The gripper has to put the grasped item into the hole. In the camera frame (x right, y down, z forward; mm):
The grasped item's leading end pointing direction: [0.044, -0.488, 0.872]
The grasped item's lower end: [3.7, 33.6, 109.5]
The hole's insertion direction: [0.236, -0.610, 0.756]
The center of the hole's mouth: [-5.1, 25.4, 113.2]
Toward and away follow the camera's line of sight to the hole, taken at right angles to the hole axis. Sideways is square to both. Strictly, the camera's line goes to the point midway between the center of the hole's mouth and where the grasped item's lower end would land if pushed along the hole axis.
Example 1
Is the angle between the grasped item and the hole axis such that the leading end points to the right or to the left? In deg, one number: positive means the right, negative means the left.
-9
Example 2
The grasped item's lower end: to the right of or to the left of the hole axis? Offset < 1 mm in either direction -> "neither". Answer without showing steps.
right
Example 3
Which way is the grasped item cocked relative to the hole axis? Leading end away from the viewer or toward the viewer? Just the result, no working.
away
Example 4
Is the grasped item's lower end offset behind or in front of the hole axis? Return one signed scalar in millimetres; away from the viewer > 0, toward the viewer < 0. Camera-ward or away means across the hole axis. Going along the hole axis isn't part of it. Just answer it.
2
